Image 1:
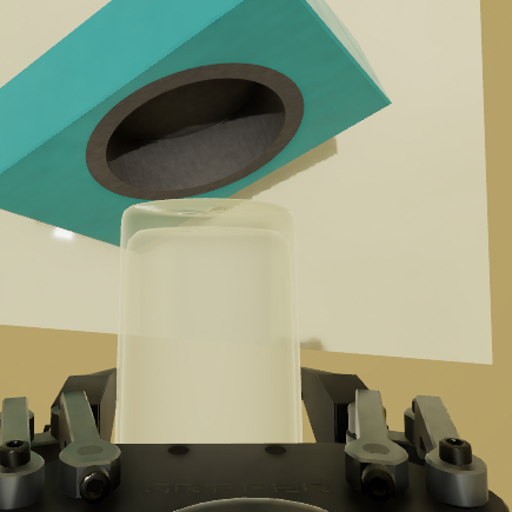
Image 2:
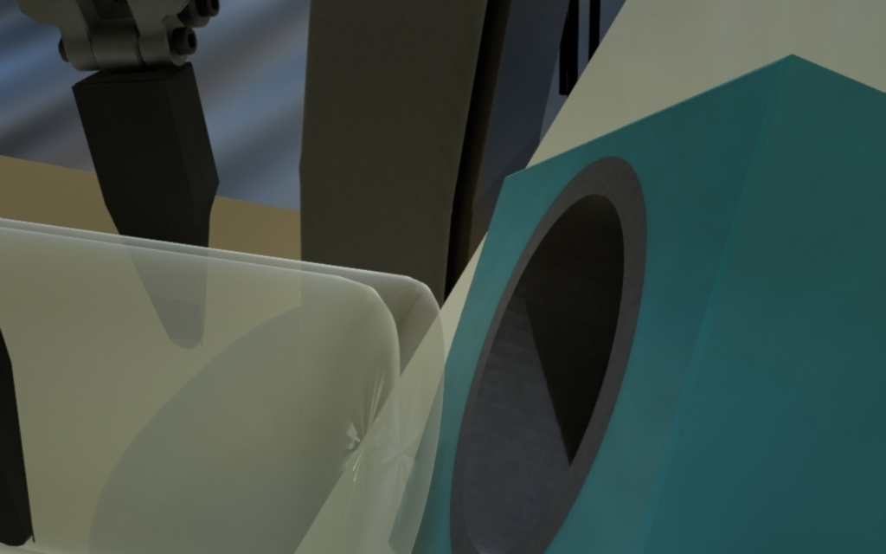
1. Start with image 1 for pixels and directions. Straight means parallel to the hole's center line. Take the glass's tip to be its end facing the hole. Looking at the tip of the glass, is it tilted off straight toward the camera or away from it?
Toward
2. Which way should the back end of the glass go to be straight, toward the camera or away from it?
Toward the camera, by 19°.
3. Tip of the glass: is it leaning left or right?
Right.
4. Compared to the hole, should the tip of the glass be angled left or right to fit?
Left.
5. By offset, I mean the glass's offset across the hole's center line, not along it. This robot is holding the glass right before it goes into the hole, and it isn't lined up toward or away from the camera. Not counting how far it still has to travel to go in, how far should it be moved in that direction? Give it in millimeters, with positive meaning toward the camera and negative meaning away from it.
+25 mm
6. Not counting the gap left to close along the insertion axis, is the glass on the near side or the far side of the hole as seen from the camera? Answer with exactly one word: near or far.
far
